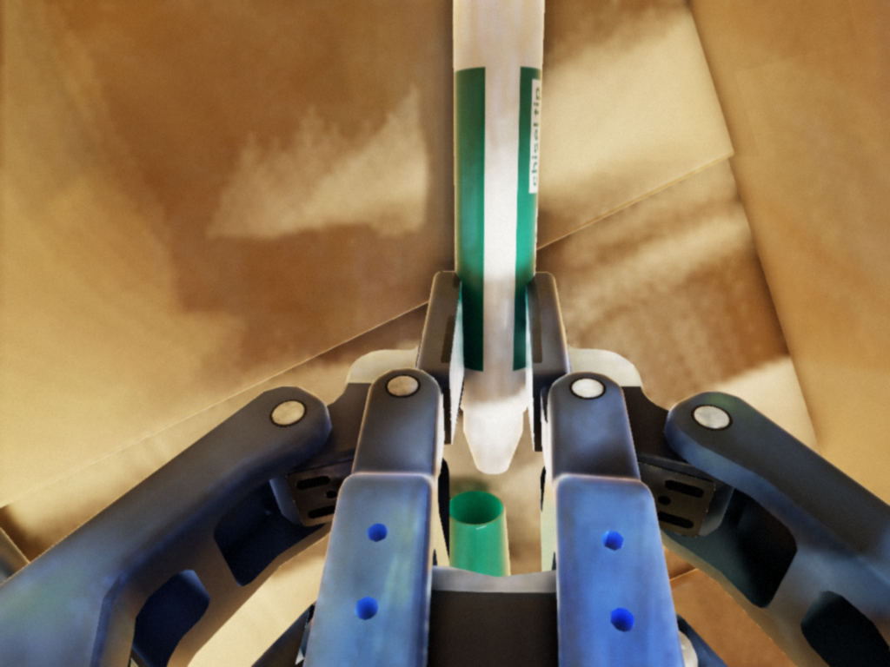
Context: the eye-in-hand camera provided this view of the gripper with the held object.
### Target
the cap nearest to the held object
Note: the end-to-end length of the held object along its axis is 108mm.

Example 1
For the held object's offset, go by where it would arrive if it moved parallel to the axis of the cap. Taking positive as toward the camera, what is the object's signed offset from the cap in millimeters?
+7.9 mm

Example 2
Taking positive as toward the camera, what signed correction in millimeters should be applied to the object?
-7.9 mm

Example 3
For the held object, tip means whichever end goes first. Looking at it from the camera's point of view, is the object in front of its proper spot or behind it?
front

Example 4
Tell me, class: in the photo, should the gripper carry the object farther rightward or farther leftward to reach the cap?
It should carry it farther leftward.

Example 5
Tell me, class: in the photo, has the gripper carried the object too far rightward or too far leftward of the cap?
It has carried it too far rightward.

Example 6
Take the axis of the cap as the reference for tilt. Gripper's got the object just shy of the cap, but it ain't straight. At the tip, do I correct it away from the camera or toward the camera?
Away

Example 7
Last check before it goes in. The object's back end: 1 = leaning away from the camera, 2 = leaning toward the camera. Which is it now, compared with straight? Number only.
1

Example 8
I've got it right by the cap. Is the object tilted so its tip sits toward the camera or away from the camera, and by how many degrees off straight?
Tip toward the camera, 2°
